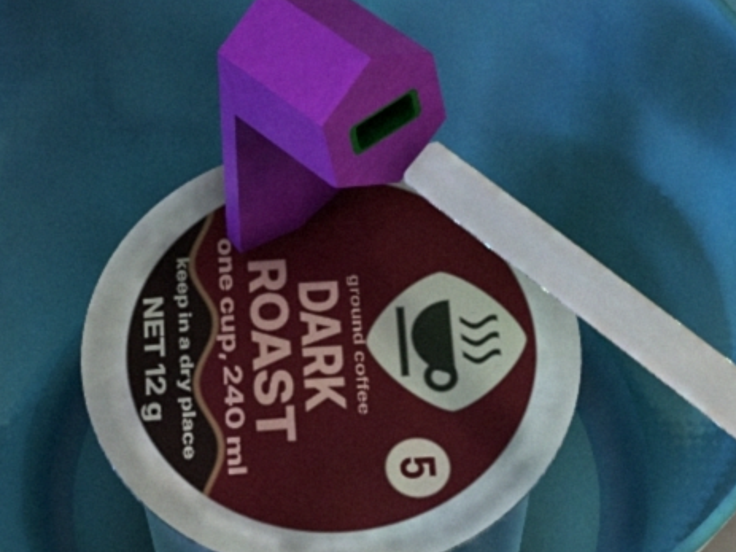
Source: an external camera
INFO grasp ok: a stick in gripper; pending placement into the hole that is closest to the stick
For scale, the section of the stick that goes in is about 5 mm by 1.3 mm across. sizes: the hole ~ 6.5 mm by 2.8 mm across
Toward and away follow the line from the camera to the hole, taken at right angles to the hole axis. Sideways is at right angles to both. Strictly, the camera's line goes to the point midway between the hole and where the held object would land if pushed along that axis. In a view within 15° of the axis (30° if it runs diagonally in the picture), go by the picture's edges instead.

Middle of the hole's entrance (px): (385, 121)
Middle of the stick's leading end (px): (420, 160)
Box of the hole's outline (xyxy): [354, 92, 415, 151]
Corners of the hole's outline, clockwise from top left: (354, 127), (410, 92), (415, 115), (360, 151)
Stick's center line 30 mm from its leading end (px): (626, 321)
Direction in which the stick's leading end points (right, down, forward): [-0.62, -0.46, 0.63]
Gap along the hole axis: 3 mm
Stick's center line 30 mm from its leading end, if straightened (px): (632, 311)
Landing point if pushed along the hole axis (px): (403, 148)
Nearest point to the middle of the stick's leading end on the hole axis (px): (402, 133)
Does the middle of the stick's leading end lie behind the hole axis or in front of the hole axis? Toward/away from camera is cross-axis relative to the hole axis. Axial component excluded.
Behind
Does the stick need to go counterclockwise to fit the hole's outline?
No
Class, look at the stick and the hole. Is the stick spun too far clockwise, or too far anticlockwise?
anticlockwise
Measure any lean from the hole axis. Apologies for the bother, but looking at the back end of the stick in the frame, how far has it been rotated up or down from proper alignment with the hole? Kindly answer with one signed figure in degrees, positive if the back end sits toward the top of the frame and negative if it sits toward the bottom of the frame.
-2°
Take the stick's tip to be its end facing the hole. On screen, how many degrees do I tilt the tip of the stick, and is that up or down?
2°, down
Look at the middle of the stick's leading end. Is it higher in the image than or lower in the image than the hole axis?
Lower
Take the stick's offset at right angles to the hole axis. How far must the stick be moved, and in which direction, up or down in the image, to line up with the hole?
1 mm up
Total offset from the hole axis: 4 mm
